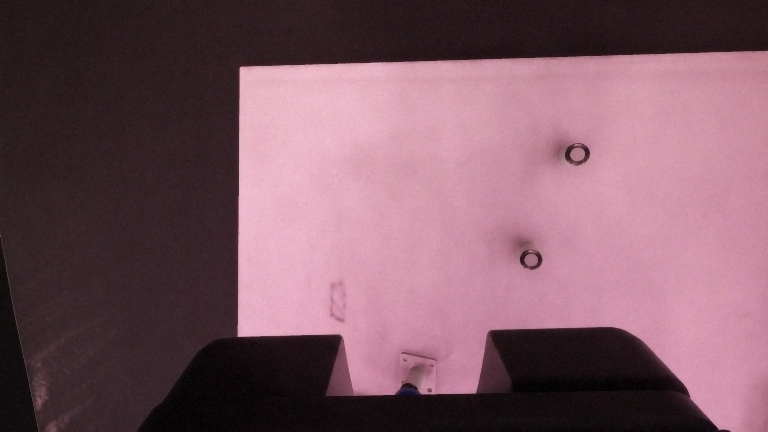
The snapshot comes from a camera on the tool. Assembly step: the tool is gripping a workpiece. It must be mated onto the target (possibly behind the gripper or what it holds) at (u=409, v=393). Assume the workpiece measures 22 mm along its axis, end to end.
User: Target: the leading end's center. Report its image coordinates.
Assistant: (408, 404)

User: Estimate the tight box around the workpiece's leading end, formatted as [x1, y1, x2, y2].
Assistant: [391, 386, 425, 422]

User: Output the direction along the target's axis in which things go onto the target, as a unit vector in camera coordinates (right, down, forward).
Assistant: [0.30, -0.10, 0.95]

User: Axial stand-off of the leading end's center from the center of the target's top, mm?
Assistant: 2 mm

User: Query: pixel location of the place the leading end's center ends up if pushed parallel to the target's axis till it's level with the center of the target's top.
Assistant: (409, 401)

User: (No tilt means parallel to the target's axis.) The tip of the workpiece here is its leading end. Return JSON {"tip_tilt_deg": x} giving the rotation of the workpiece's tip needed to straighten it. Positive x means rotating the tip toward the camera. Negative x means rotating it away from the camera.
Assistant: {"tip_tilt_deg": 15}

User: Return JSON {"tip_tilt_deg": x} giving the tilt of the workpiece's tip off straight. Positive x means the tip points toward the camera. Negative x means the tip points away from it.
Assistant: {"tip_tilt_deg": -15}

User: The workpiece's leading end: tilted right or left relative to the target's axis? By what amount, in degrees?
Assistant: 11 degrees left

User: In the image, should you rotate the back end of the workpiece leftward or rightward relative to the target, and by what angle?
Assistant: Leftward, 11°

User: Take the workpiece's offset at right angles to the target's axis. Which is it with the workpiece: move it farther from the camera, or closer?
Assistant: Move it closer to the camera, 4 mm.

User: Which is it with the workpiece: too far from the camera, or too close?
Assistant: Too far from the camera, 4 mm.

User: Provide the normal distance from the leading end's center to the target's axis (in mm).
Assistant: 4
